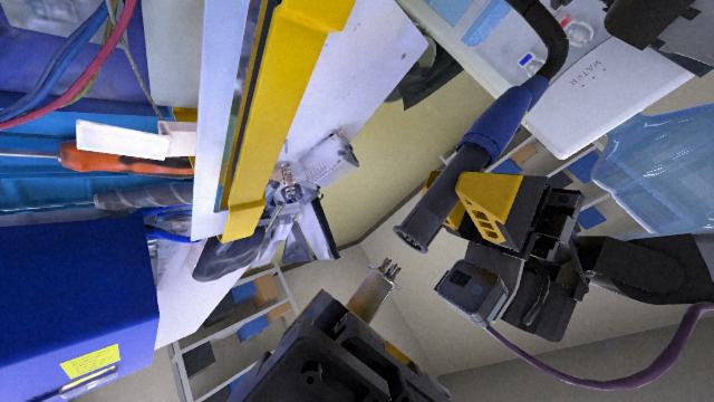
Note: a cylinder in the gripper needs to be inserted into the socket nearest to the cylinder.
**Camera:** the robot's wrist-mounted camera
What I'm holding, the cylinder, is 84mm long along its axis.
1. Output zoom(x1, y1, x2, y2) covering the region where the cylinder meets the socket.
zoom(330, 190, 460, 320)
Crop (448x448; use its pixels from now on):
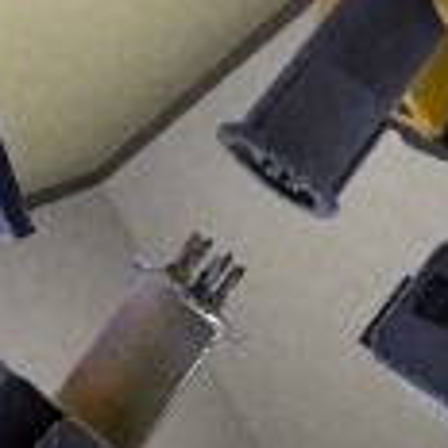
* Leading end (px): [220, 250]
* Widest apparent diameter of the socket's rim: 104 px
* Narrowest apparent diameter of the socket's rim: 22 px
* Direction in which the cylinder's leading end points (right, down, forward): [0.62, -0.74, 0.27]
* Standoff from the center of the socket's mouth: 18.2 mm
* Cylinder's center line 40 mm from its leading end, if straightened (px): [105, 400]
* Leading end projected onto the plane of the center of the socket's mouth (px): [269, 187]

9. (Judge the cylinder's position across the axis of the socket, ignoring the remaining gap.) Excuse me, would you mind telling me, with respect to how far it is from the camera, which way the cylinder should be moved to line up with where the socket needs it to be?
Nearer the camera

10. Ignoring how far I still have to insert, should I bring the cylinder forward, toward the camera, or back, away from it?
I should bring it forward.
